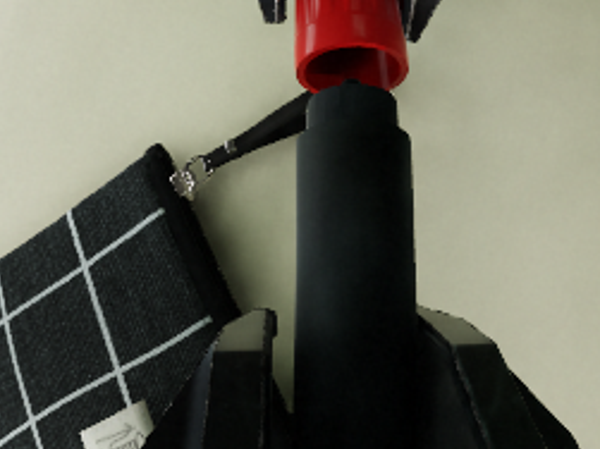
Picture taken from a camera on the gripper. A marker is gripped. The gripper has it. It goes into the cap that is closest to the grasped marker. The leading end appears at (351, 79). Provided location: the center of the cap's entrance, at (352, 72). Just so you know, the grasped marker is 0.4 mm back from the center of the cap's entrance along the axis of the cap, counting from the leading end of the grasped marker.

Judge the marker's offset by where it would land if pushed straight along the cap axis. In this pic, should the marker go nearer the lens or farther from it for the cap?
Nearer

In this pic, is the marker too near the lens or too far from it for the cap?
Too far

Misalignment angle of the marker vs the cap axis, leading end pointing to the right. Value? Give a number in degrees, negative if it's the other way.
+1.7

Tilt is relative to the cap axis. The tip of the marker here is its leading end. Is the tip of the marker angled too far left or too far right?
Too far right
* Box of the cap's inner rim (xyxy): [303, 46, 400, 96]
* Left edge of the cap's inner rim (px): (303, 76)
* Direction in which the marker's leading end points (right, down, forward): [0.03, -0.95, 0.32]
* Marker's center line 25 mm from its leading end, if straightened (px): (359, 217)
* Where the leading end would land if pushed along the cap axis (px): (351, 77)
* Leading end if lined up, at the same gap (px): (352, 74)
